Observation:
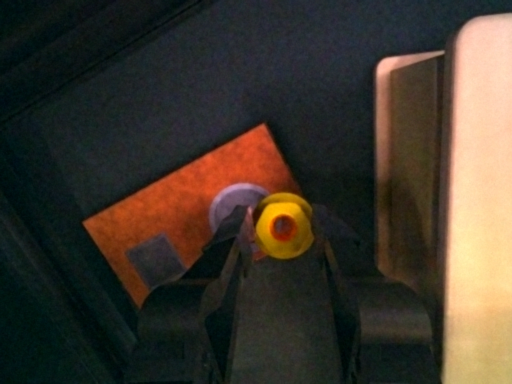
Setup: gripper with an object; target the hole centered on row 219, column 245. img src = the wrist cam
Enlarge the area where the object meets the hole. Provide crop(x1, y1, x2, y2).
crop(210, 100, 440, 330)
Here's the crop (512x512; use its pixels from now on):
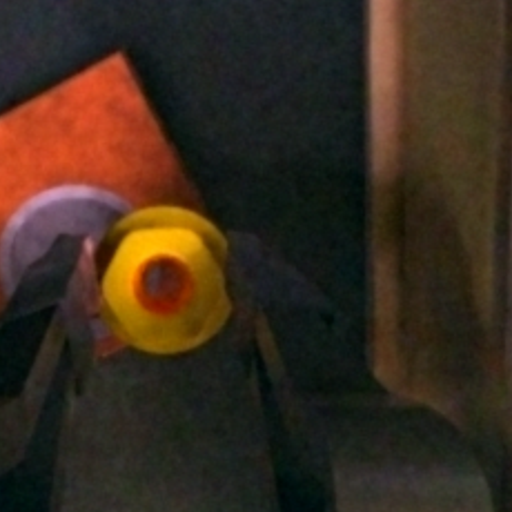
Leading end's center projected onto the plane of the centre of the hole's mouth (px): (163, 245)
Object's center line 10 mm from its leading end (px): (162, 283)
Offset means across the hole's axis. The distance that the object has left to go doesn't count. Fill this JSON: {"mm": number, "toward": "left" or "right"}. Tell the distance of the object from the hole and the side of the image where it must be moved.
{"mm": 22, "toward": "left"}
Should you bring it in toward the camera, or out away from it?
Out away from it
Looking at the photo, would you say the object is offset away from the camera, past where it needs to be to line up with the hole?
No
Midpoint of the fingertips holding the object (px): (160, 244)
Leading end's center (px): (163, 278)
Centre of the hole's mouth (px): (78, 265)
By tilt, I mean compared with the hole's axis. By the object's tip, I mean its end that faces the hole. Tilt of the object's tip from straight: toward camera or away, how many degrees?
Away, 13°
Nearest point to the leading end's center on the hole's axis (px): (65, 300)
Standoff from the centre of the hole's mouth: 27 mm
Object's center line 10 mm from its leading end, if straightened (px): (163, 293)
